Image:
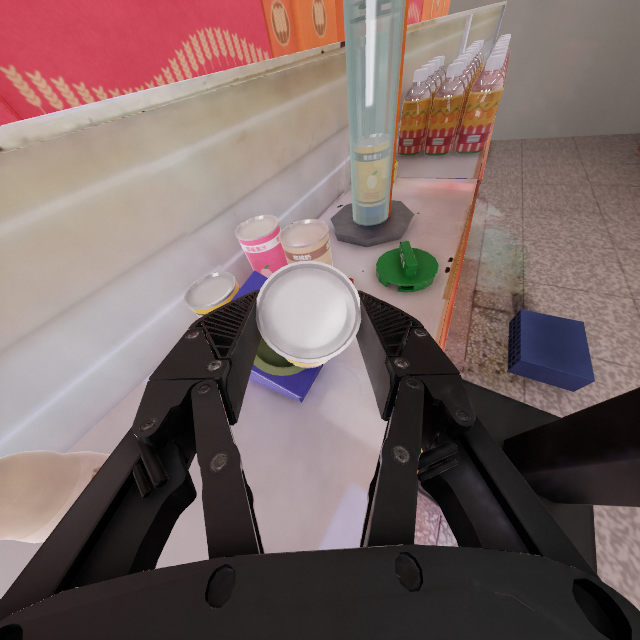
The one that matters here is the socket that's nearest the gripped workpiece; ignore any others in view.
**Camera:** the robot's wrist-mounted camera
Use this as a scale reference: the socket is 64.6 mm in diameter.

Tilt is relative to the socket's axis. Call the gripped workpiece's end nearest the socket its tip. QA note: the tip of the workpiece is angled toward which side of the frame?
Right
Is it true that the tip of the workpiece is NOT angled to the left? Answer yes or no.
yes
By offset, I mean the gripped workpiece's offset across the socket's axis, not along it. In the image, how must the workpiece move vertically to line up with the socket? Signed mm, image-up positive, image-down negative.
+2.5 mm
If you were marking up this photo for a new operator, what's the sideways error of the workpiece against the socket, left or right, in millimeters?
Right, 24.0 mm
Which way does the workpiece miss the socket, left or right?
right
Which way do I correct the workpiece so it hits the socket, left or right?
left
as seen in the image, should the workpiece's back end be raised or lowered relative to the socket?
it should be raised.
